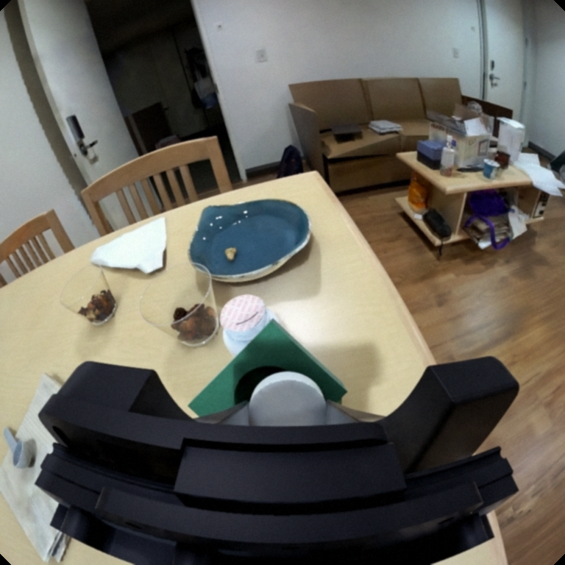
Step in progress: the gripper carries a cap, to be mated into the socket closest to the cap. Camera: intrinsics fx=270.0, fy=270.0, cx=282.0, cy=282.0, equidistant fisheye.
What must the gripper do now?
Swing the cap's rear end 3° away from the camera, pivoting on its leading end. Move the cap 11.3 mm left and 1.5 mm away from the camera. Then slide it straight in.
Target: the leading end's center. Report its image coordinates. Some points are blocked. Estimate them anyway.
(287, 406)
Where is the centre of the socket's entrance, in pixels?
(269, 399)
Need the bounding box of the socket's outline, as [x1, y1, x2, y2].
[234, 365, 305, 430]
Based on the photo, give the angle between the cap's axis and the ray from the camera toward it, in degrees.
21°
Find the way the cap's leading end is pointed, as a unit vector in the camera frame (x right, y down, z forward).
[0.00, 0.09, 1.00]
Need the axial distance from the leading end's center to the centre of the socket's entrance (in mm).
11.3 mm
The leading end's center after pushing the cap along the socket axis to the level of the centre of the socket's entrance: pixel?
(287, 399)
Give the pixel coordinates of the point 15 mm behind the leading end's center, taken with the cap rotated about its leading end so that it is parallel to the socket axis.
(287, 417)
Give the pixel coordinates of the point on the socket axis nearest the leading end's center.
(268, 406)
